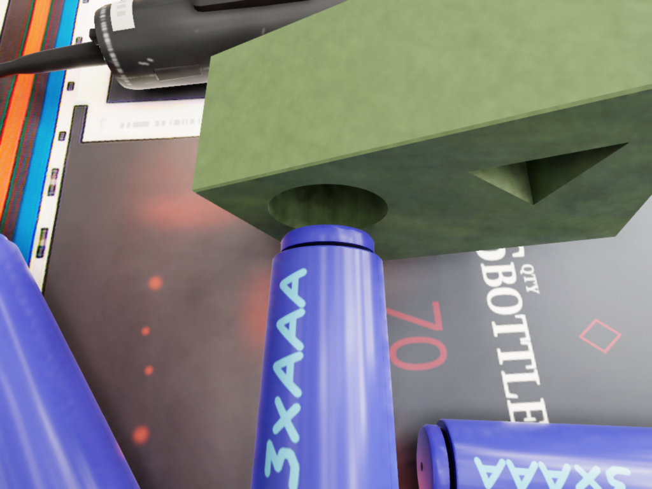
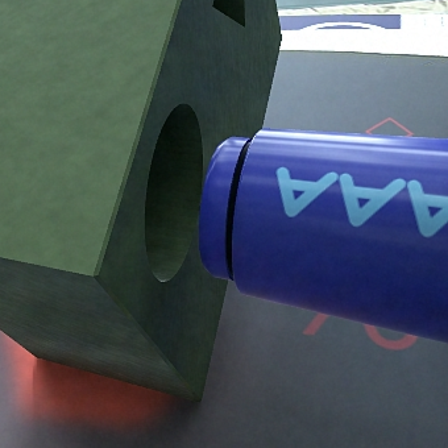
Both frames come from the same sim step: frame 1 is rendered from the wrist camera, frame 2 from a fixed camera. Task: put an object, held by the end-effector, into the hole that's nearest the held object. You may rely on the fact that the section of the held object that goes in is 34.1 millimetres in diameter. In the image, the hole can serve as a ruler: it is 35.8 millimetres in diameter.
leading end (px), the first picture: (327, 236)
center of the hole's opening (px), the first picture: (327, 211)
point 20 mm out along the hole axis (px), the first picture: (327, 276)
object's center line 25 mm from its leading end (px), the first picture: (326, 321)
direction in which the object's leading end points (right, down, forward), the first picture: [0.01, -0.95, 0.31]
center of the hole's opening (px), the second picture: (176, 192)
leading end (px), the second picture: (213, 204)
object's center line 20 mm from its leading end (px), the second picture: (320, 220)
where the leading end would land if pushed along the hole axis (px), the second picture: (177, 199)
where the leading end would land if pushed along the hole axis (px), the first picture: (327, 214)
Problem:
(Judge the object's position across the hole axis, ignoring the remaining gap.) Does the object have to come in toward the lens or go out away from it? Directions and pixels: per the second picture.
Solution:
in
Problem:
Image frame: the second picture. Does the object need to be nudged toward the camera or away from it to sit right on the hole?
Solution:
Toward it
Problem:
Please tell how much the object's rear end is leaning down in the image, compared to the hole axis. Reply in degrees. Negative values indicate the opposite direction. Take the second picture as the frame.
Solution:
0
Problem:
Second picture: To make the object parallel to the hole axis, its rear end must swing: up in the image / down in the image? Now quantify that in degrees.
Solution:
0 degrees
